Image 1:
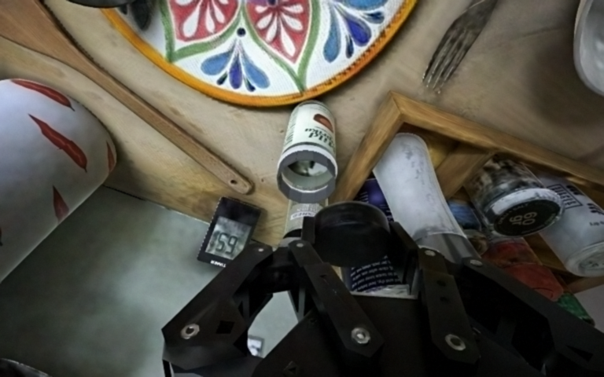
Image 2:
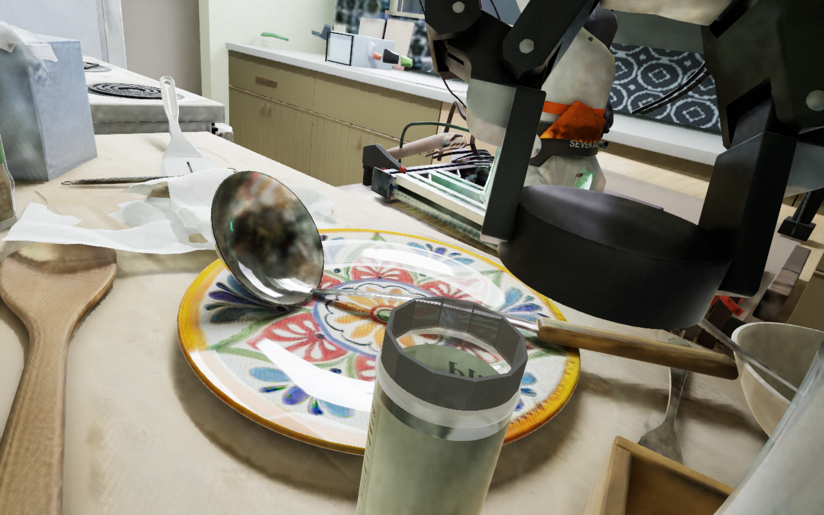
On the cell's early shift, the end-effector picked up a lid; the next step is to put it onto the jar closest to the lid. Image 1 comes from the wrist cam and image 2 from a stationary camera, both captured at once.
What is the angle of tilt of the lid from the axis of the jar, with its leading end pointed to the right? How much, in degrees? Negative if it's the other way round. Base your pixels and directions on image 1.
-0.9

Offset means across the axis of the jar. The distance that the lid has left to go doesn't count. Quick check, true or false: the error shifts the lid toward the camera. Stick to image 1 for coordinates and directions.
False

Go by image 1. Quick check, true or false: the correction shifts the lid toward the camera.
True
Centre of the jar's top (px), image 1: (306,183)
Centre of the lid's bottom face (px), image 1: (348,227)
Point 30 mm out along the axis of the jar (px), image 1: (303,212)
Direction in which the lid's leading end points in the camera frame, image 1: [0.06, -0.66, 0.75]
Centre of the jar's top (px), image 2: (456,332)
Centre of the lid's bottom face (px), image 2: (594,273)
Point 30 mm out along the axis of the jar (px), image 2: (477,246)
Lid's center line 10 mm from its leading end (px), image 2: (608,238)
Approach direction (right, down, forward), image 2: [-0.15, 0.90, 0.41]
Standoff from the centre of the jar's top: 0.0334 m
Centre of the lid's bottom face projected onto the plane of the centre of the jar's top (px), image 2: (558,375)
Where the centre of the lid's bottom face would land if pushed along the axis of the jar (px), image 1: (345,193)
